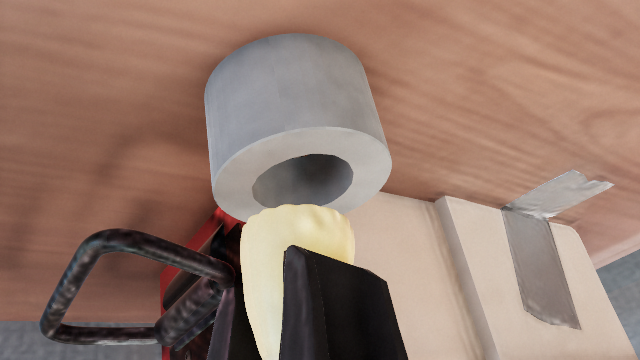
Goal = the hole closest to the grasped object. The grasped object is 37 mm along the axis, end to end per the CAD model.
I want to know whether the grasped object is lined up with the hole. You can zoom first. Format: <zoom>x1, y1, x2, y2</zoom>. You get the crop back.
<zoom>180, 70, 440, 330</zoom>
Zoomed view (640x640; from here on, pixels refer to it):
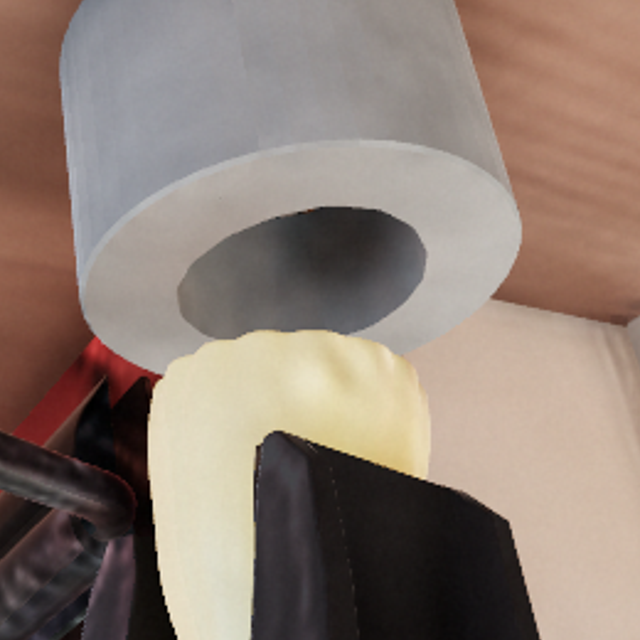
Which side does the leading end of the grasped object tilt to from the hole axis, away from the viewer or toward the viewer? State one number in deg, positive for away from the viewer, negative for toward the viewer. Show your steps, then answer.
If it were straight, the grasped object would be seen about 64° from end-on
It's seen about 63° from end-on
Its tail end leans 64 - 63 = 1° toward the viewer, so its leading end points away from the viewer
=> 1
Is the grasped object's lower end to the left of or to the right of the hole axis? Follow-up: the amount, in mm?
Left, 3.8 mm
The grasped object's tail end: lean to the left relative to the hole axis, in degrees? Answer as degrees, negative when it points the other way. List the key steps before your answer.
Leading end at [294, 393]
10 mm back along its center line: [290, 475]
If it were straight, that would be at [308, 475]
The difference has a component of 17.8 px to the left
At about 9.21 px/mm, that's 17.8 / 9.21 = 1.9 mm
Its tail end leans asin(1.9 / 10) = 11° that way, so its leading end points to the right
=> 11
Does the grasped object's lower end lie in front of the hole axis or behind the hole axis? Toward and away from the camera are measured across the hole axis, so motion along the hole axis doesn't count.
In front
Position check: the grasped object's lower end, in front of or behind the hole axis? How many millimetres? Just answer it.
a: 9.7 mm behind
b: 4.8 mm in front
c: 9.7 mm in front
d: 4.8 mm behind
c
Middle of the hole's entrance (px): [305, 282]
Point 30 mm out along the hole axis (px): [348, 501]
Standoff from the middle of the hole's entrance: 19.9 mm
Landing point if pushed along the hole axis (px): [267, 247]
